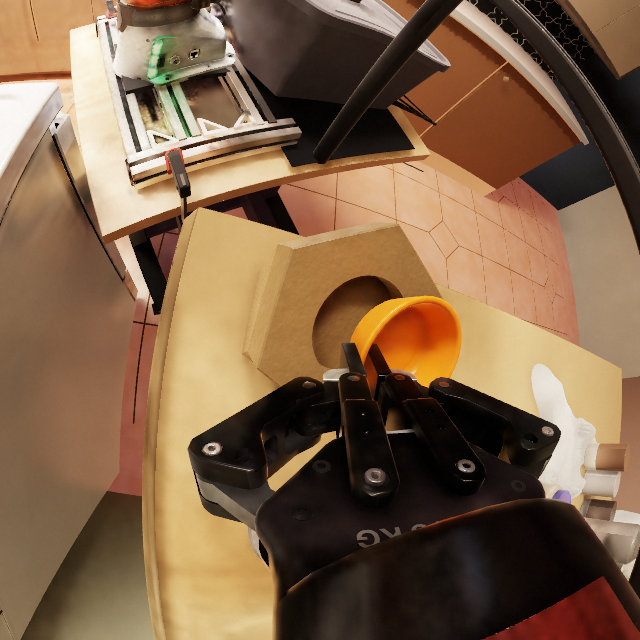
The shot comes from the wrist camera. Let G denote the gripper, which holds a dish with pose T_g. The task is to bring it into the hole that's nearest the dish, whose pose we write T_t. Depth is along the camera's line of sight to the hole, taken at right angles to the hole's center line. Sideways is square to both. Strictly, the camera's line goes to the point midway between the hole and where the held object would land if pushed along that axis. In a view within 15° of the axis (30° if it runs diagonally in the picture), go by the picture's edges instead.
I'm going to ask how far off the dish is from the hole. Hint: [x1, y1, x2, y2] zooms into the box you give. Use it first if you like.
[270, 260, 470, 460]
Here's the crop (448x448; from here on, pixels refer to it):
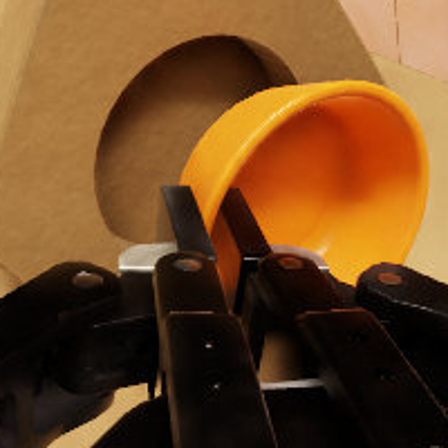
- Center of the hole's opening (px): (209, 157)
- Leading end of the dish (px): (265, 189)
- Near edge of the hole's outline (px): (116, 99)
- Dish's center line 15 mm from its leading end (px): (297, 210)
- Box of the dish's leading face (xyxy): [172, 86, 346, 282]
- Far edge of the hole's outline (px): (284, 205)
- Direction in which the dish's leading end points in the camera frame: [-0.40, -0.32, 0.86]
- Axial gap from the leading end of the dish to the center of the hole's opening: 0.0181 m
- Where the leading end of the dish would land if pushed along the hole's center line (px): (231, 167)
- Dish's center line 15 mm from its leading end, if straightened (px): (297, 209)
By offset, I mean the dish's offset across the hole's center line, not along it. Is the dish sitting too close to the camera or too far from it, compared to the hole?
Too far
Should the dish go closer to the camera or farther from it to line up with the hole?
Closer
